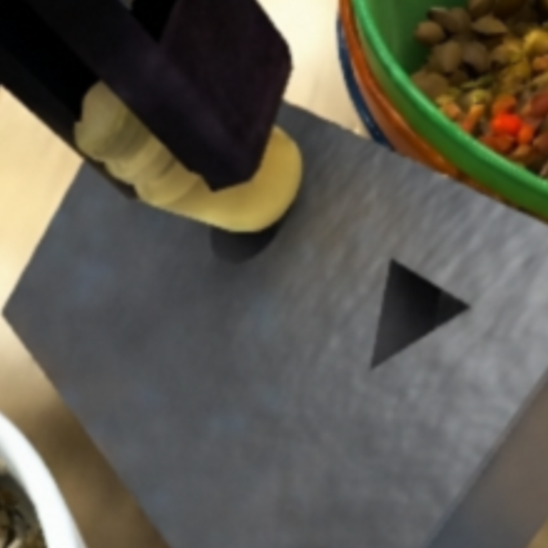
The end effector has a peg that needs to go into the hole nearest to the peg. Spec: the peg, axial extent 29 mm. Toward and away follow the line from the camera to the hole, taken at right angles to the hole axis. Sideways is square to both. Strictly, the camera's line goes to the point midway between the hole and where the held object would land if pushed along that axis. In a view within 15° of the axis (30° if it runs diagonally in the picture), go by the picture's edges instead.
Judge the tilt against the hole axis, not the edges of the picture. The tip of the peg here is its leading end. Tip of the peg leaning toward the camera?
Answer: No

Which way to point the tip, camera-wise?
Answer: Toward the camera.

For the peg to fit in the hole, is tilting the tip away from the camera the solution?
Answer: No

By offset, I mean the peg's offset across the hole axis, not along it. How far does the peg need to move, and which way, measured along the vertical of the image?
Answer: 4 mm toward the bottom

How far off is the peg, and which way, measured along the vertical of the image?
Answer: 4 mm toward the top

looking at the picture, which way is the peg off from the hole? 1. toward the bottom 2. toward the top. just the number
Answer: 2

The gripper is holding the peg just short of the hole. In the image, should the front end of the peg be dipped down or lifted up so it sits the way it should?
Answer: down

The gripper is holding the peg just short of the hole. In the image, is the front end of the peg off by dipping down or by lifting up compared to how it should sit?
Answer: up

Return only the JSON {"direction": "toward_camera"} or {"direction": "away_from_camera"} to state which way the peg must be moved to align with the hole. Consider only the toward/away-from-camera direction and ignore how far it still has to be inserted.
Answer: {"direction": "away_from_camera"}

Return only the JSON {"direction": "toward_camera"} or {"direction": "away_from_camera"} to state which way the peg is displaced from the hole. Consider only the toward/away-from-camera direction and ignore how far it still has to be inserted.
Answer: {"direction": "toward_camera"}

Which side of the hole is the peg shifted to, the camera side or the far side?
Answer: The camera side, 4 mm.
